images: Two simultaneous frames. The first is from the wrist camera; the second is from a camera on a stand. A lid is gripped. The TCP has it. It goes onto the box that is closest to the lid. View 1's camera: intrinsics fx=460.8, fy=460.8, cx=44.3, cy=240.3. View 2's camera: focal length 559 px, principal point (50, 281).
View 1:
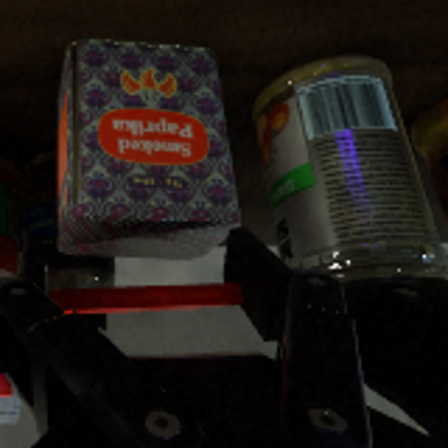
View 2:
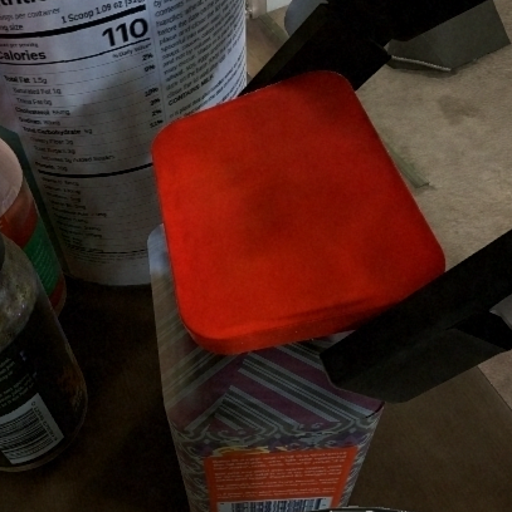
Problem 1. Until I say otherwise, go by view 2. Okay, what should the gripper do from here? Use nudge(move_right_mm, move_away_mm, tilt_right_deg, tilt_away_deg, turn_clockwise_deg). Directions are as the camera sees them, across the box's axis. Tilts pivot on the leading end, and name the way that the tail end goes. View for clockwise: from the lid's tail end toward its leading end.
nudge(-5.0, -7.6, 9, 6, 0)
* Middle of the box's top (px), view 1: (143, 239)
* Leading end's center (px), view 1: (134, 291)
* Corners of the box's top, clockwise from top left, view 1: (68, 212), (249, 219), (200, 259), (57, 254)
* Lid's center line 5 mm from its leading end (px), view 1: (135, 305)
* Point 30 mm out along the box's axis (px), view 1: (148, 315)
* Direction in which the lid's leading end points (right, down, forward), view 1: [-0.04, -0.98, 0.19]
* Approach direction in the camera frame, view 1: [0.01, -0.93, 0.36]
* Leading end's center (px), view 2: (273, 211)
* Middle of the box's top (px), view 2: (248, 303)
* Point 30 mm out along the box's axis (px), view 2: (247, 212)
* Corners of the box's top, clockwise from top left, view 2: (142, 227), (308, 196), (403, 414), (171, 438)
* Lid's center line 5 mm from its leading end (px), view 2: (270, 196)
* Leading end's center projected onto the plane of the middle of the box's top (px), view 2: (271, 278)
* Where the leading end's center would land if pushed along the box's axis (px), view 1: (131, 232)
